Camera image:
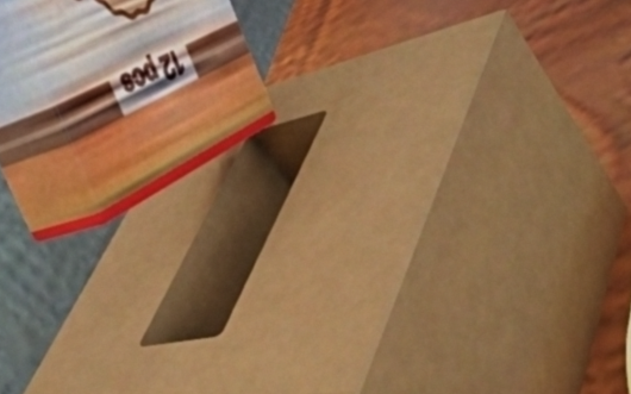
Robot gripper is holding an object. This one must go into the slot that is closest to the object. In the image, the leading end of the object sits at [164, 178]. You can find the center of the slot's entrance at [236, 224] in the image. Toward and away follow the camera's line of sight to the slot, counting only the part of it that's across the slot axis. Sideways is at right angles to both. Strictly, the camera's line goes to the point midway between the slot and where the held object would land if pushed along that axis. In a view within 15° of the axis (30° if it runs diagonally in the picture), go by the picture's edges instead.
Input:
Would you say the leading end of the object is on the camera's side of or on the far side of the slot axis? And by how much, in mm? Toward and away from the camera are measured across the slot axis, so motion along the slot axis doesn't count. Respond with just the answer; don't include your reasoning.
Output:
4.4 mm to the far side
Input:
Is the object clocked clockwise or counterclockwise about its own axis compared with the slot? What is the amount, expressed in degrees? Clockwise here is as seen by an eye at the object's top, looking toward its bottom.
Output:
1 degree counterclockwise
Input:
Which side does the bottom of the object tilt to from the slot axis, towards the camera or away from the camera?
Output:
towards
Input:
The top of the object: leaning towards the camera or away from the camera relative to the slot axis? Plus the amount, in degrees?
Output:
17 degrees away
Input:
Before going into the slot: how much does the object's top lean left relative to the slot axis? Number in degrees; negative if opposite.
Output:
-18
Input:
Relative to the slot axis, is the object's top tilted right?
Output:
yes
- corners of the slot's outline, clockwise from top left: [249, 132], [328, 109], [220, 336], [137, 347]
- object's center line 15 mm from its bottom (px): [127, 93]
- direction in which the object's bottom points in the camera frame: [0.38, 0.90, 0.23]
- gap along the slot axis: 12.9 mm
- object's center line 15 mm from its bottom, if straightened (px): [106, 113]
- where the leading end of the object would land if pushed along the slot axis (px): [210, 230]
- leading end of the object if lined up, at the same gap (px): [190, 170]
